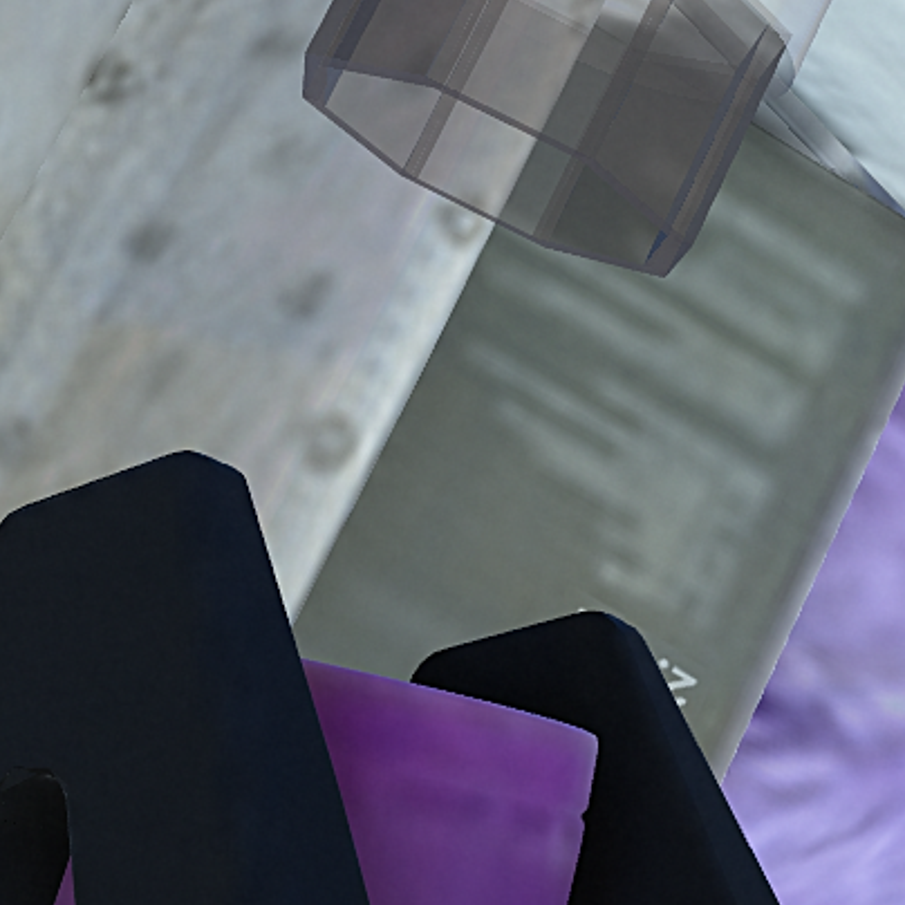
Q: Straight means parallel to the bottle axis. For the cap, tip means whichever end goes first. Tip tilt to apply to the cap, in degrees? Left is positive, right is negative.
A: -15°

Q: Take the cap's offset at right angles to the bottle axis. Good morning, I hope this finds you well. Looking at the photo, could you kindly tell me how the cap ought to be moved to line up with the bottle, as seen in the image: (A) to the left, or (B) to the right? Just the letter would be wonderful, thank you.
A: A

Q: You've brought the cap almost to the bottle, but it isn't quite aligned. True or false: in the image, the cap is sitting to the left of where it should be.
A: False

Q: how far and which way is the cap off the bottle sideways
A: 4 mm right
